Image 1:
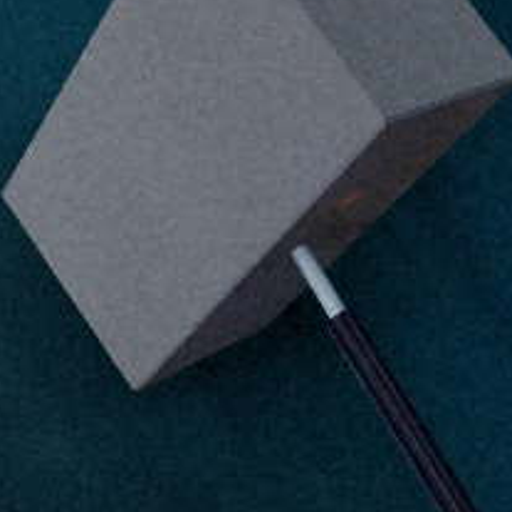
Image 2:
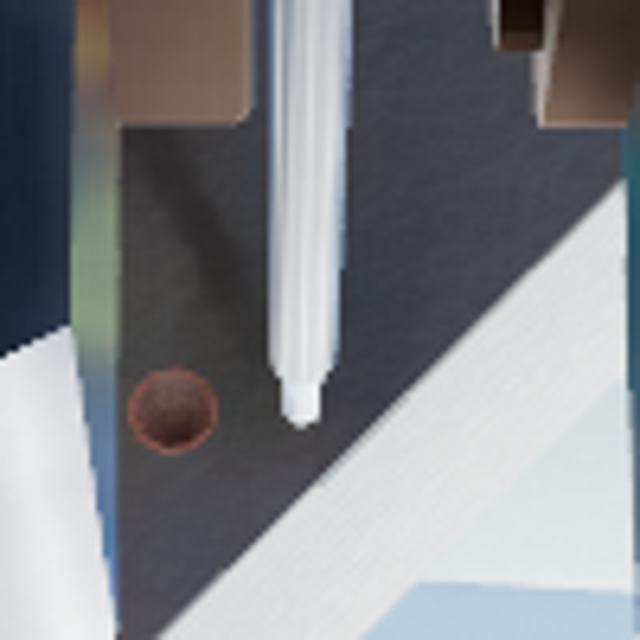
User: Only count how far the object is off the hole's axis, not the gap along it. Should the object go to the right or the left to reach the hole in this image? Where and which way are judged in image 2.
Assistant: The left
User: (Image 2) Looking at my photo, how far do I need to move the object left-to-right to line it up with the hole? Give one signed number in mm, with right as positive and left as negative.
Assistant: -8.0 mm
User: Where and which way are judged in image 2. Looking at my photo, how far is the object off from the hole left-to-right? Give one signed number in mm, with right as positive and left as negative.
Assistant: +8.0 mm
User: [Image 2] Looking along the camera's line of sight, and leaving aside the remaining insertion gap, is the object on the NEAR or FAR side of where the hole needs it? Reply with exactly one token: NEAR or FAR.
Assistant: NEAR
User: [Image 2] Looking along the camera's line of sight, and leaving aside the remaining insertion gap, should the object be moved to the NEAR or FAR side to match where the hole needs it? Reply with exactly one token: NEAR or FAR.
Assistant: FAR
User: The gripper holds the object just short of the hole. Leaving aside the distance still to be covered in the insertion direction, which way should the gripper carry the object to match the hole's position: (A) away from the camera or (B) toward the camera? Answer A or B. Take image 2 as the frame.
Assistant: A
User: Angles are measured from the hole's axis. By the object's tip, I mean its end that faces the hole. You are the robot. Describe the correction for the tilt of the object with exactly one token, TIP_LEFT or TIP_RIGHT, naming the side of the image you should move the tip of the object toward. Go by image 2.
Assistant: TIP_RIGHT
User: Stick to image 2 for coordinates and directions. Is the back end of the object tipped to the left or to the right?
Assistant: right
